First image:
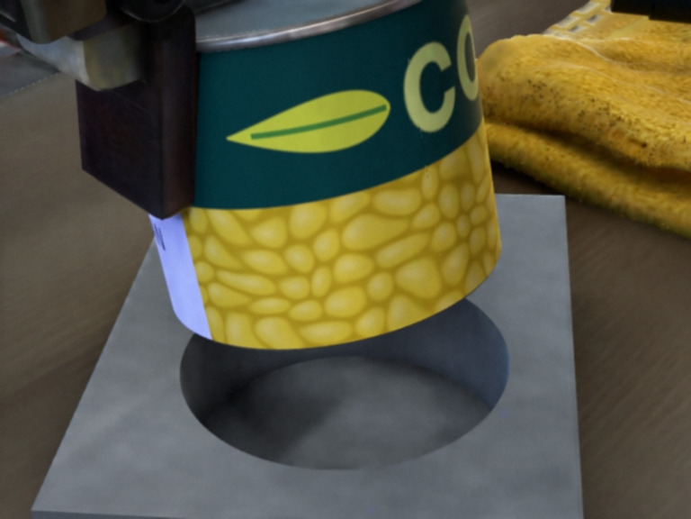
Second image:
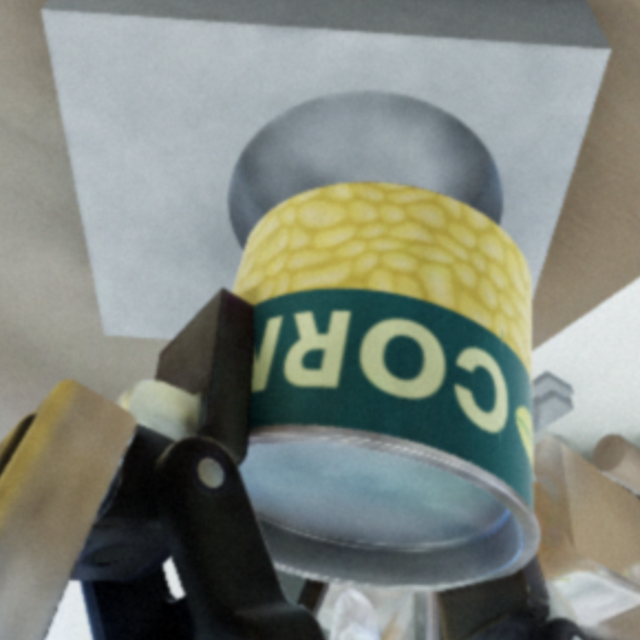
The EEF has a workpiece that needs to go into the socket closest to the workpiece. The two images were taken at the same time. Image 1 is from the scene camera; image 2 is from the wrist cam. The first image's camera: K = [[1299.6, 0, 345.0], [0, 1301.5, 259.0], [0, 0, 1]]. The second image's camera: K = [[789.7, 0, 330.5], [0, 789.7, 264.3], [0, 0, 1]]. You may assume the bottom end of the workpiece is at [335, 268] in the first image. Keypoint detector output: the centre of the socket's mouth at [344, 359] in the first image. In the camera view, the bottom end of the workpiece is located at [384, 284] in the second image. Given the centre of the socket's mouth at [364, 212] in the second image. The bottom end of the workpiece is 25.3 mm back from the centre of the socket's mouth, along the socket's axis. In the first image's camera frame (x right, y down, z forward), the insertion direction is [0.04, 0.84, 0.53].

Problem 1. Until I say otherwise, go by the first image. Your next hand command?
Tilt the workpiece's tail end 8 deg to the right and 8 deg toward the viewer, pivoting on its leading end. Move the workpiece 5 mm away from the viewer. Then push it straight in.
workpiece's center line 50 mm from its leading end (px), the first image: [285, 15]
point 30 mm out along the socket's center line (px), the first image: [338, 234]
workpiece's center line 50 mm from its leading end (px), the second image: [353, 494]
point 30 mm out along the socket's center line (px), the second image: [363, 297]
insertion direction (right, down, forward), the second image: [0.04, -0.66, 0.75]
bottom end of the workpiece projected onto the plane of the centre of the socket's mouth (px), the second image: [383, 214]
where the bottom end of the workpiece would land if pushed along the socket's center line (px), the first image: [340, 372]
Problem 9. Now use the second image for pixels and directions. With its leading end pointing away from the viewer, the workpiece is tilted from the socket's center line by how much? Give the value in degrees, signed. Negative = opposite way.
-8
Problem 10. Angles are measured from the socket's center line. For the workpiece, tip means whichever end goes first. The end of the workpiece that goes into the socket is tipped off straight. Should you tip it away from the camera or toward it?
away
